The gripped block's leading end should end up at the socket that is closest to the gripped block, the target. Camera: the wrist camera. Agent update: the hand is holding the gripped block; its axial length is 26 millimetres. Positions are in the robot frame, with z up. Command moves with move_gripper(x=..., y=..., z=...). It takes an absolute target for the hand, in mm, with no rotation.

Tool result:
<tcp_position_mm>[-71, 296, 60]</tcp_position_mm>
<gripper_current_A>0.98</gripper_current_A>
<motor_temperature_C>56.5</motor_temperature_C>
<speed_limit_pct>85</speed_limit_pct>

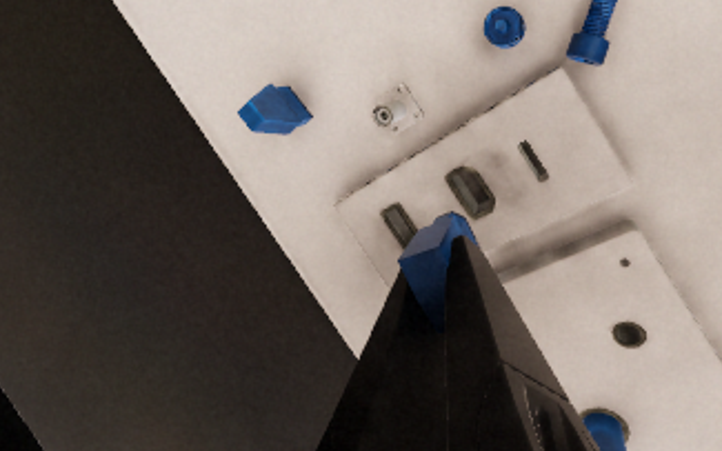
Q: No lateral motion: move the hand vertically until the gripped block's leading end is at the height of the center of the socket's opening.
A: move_gripper(x=-71, y=296, z=29)

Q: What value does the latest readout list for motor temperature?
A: 56.5 C
